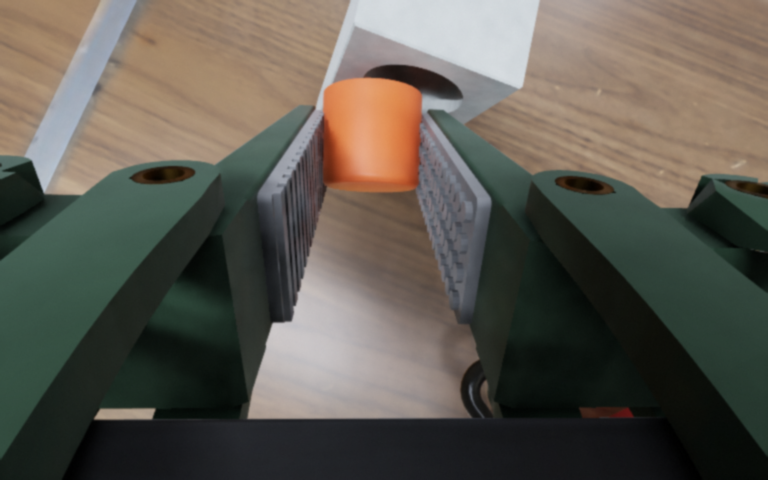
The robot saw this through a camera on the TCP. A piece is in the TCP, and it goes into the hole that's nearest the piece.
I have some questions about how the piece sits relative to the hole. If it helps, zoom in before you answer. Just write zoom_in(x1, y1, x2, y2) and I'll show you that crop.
zoom_in(220, 0, 520, 300)
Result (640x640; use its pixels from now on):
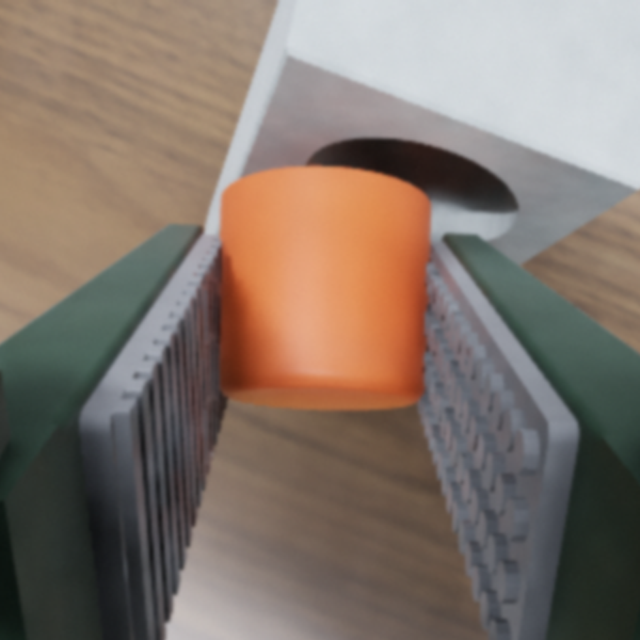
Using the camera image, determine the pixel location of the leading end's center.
(326, 206)
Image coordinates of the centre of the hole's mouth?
(410, 197)
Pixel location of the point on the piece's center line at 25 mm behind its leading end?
(321, 397)
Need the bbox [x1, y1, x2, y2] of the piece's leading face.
[221, 165, 430, 238]
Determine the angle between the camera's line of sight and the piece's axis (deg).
71°
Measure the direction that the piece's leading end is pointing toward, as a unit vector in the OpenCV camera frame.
[0.03, -1.00, -0.01]
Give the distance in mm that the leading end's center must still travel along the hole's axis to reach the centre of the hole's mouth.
3.0 mm
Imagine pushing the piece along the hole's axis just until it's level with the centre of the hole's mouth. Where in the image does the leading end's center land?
(331, 184)
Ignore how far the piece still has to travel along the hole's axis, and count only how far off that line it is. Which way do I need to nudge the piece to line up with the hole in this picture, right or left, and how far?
Right, 10.4 mm
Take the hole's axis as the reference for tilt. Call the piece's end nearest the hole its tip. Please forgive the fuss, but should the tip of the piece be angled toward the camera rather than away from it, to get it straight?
No
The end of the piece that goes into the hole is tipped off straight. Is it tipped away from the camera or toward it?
toward
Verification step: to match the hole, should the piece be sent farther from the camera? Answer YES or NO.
NO
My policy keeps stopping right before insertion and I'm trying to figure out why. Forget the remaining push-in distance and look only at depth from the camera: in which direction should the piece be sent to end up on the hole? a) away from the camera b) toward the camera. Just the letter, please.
b
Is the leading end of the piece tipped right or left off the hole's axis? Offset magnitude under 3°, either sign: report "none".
Left
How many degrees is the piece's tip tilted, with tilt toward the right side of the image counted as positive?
-11°
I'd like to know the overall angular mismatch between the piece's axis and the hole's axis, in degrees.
12°
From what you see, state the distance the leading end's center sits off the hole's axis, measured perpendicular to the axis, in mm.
10.6 mm
